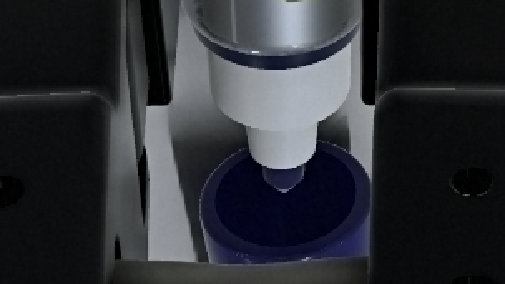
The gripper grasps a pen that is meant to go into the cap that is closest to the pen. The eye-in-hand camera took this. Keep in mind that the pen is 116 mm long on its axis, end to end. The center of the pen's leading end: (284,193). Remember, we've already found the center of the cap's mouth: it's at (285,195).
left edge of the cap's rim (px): (214,205)
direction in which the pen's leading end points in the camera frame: [-0.02, 0.75, 0.66]
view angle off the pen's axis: 45°
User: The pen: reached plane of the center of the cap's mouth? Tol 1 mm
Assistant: yes
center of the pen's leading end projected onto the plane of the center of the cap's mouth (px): (285,198)
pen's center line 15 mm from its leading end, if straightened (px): (270,91)
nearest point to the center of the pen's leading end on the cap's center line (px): (284,190)
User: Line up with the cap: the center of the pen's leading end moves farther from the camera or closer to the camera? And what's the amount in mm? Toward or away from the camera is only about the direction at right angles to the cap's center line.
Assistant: 0.4 mm farther
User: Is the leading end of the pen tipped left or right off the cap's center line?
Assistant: left
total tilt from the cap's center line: 4°
